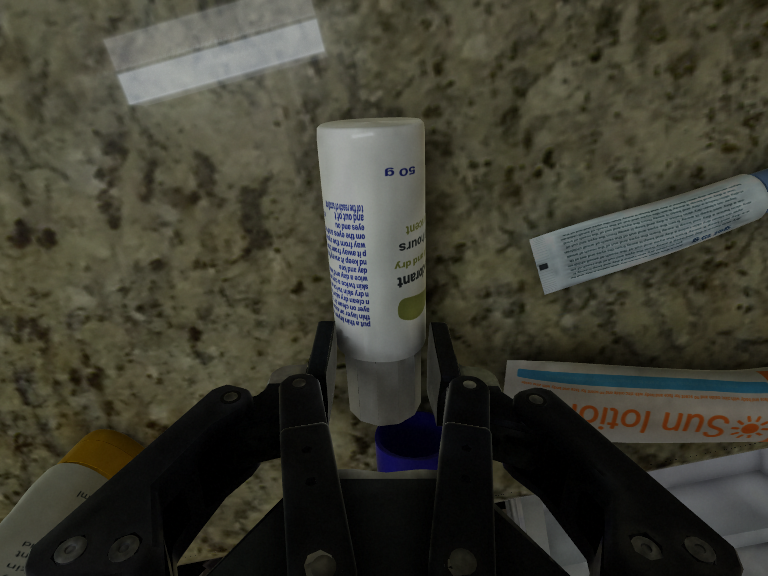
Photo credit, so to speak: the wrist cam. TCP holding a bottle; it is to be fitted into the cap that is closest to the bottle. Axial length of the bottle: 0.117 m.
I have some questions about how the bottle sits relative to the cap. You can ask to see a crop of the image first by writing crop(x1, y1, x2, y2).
crop(190, 110, 620, 540)
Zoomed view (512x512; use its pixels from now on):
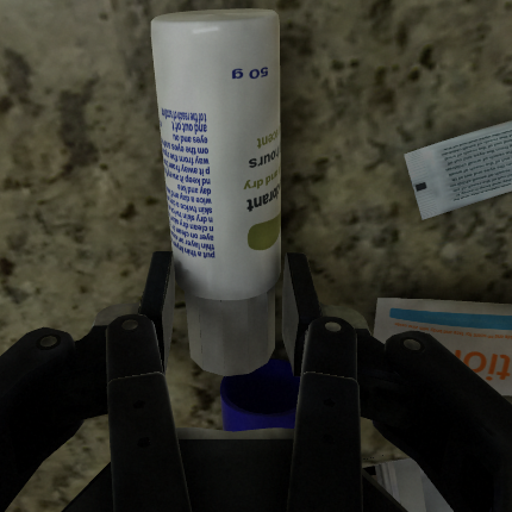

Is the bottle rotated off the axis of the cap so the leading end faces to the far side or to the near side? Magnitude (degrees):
far side, 7°

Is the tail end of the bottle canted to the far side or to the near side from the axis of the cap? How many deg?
near side, 7°

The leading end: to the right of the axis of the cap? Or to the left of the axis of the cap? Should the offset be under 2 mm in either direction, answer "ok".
left

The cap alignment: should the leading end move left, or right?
right

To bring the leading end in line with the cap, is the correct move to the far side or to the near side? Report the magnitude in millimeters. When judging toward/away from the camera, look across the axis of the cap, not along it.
far side, 3.0 mm

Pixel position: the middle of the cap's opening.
[266, 384]

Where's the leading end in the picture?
[231, 345]

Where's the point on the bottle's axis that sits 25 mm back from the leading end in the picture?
[228, 290]

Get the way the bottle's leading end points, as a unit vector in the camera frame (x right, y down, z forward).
[0.04, 0.90, 0.44]

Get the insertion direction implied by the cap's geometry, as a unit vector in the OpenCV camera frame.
[0.03, 0.95, 0.32]

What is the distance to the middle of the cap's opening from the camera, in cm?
21.4 cm

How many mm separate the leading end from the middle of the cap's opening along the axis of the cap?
20.4 mm

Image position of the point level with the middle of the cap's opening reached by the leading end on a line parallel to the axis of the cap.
[233, 390]

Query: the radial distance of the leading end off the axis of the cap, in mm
13.4 mm
